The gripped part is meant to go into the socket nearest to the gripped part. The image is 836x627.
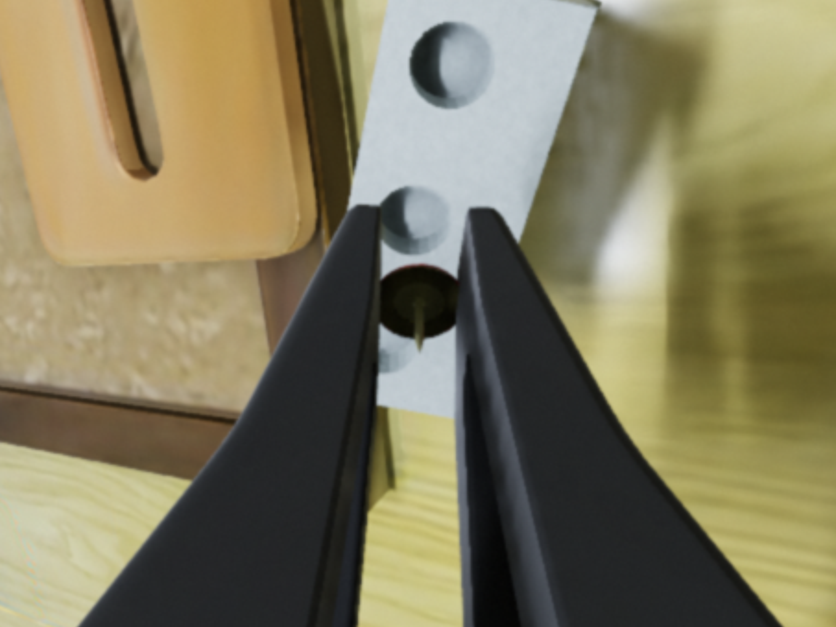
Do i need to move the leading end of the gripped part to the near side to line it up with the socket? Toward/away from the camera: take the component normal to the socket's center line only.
No

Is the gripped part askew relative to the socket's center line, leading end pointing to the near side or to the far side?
Near side

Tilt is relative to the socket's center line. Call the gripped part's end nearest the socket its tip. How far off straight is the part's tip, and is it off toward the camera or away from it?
7.5°, toward the camera
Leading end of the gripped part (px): (418, 291)
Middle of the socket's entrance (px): (413, 221)
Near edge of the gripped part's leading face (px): (417, 256)
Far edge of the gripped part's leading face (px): (419, 323)
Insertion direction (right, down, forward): [0.03, -0.50, 0.87]
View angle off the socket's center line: 24.0 deg
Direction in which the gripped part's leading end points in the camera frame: [0.04, -0.61, 0.79]
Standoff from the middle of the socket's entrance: 33.5 mm
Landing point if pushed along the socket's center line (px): (415, 188)
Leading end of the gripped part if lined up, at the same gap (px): (416, 332)
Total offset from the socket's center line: 5.8 mm
